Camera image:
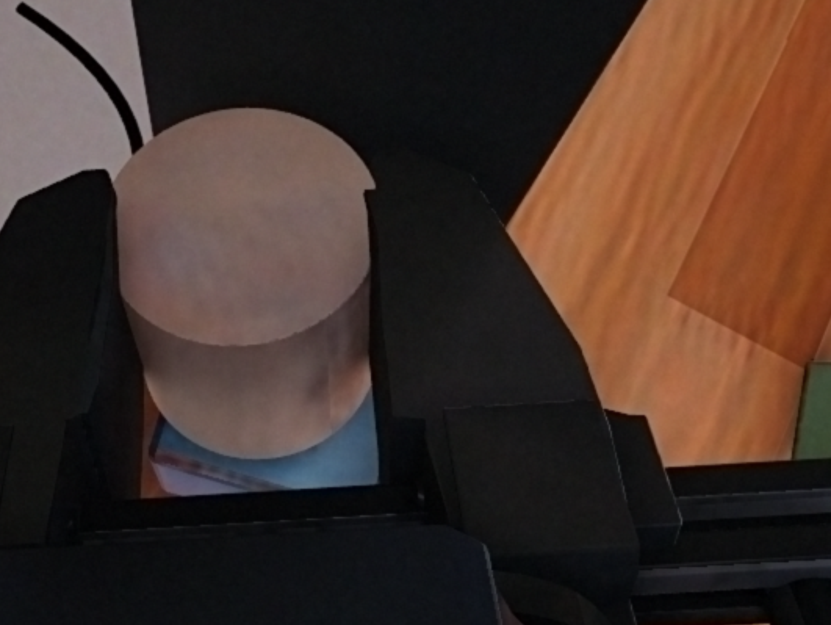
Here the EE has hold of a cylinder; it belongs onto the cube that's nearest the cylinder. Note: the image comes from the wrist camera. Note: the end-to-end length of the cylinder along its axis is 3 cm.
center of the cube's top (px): (290, 378)
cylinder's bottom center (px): (260, 347)
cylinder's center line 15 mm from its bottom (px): (250, 288)
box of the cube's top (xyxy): [142, 242, 430, 526]
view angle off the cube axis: 13°
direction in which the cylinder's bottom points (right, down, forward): [0.06, 0.56, 0.83]
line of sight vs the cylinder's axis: 27°
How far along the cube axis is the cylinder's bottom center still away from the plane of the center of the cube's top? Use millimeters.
Unclear from nearly end-on: probably 0 to 15 mm. A look from the side would settle it.
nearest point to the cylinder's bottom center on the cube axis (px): (293, 365)
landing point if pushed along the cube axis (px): (258, 360)
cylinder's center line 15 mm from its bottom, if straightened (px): (262, 314)
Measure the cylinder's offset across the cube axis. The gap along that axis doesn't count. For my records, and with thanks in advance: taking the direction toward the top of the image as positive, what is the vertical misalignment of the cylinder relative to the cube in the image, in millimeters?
+2 mm
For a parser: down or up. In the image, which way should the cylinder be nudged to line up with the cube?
down
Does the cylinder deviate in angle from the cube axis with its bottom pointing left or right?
right
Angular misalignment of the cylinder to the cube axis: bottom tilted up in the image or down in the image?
down
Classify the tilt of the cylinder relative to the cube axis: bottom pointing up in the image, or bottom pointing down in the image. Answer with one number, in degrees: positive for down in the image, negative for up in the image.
+12
